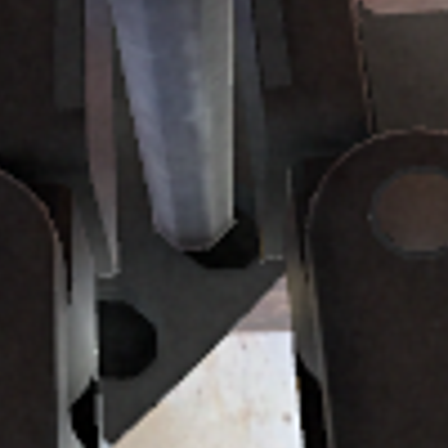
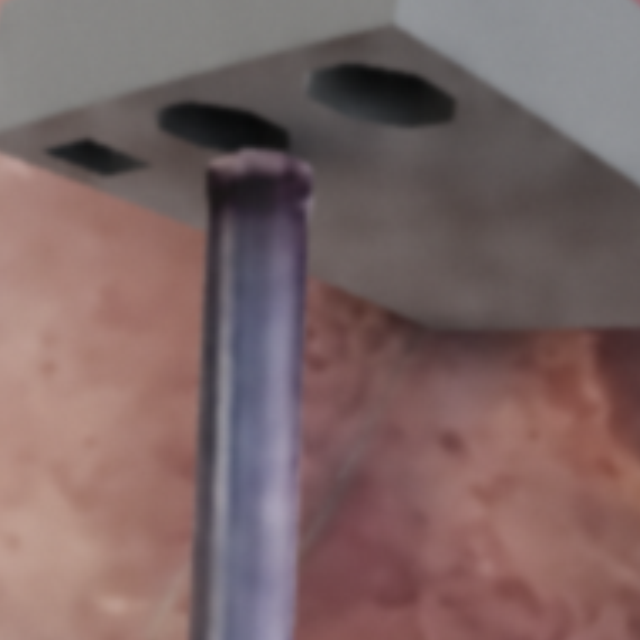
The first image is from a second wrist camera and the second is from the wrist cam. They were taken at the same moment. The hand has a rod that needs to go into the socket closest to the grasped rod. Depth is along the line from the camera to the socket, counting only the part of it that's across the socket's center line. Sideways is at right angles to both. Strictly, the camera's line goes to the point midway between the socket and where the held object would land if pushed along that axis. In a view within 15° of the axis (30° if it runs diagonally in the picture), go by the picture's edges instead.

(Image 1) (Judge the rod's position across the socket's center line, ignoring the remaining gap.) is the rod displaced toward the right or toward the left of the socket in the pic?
toward the left
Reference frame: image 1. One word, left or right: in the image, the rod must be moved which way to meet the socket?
right
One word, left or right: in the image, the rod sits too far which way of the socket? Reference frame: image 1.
left
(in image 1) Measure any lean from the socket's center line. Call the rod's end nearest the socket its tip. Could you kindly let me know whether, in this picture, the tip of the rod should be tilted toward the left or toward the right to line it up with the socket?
The tip should be tilted toward the left.
